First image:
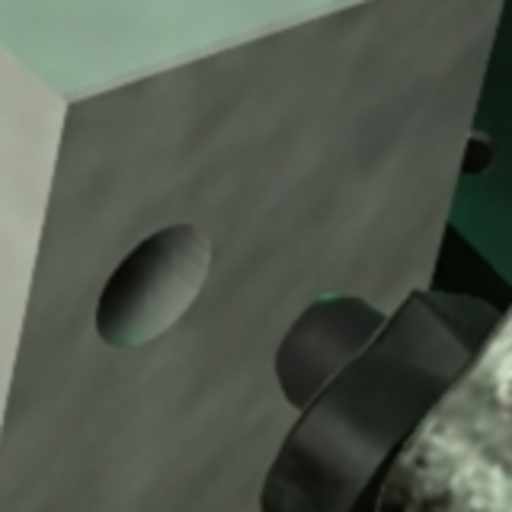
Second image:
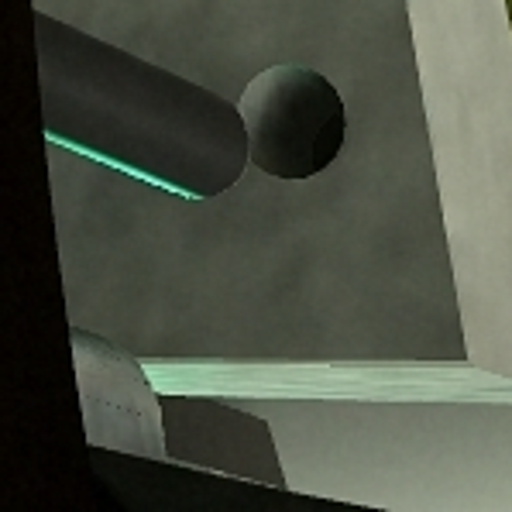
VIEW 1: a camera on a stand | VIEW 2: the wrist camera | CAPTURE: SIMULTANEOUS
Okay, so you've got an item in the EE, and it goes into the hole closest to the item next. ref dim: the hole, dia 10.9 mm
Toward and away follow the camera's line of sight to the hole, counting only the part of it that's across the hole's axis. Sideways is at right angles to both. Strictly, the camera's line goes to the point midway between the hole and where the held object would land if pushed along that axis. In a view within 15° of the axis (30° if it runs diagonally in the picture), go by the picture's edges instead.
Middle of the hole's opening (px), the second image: [289, 120]
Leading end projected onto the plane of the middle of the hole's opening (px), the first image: [171, 219]
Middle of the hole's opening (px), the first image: [153, 286]
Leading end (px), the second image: [218, 151]
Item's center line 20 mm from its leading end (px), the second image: [55, 80]
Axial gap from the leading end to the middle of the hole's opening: 15.0 mm
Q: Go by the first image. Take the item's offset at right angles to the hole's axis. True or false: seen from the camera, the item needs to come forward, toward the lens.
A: False
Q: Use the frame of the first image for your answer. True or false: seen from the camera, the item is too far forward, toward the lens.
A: True
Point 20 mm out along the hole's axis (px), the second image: [187, 67]
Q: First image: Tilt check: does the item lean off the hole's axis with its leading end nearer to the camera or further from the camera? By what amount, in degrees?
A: Nearer, 12.2 degrees
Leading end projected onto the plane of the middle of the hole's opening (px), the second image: [294, 186]
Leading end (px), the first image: [305, 334]
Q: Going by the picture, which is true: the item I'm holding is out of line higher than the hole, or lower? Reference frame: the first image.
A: higher
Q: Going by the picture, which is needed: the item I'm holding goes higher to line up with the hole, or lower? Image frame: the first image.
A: lower
